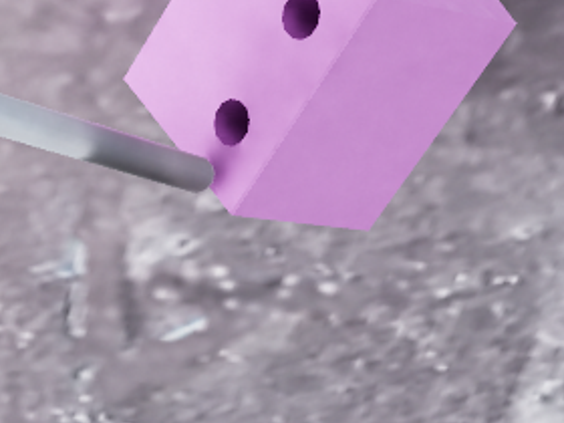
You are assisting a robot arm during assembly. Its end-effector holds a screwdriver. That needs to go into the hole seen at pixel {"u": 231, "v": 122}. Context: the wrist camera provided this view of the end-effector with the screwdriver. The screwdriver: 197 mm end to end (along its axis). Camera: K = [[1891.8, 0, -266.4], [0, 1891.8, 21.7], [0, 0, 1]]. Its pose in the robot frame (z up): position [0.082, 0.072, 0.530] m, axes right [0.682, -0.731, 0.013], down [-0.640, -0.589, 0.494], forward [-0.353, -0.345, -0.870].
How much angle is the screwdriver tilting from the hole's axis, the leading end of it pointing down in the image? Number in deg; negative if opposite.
7.6
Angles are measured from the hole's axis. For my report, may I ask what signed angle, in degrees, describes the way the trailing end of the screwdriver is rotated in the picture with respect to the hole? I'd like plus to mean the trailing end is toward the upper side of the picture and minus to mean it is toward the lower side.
+7.6°
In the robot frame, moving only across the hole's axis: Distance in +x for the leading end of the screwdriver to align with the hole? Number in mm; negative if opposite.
7.9
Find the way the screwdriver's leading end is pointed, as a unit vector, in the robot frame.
[0.23, -0.93, -0.28]
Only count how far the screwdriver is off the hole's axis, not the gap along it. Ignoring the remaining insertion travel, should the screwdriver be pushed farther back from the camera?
No.
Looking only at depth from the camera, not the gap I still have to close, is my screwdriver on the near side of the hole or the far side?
It's on the far side.
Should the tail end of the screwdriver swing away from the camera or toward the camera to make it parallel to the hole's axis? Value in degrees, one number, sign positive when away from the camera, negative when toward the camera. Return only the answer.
0.6
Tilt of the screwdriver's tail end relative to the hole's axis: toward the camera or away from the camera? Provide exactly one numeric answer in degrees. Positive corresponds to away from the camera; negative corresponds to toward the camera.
-0.6
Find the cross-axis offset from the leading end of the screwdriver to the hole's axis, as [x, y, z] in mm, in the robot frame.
[7.9, 3.6, -1.4]
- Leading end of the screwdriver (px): (205, 177)
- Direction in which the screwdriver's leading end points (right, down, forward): [0.83, 0.26, 0.48]
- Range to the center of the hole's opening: 27.2 cm
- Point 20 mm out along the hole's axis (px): (121, 106)
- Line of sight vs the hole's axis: 46.1 degrees
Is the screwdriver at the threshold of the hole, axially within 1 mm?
Yes
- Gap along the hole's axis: 0.2 mm
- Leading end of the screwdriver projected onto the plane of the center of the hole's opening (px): (206, 177)
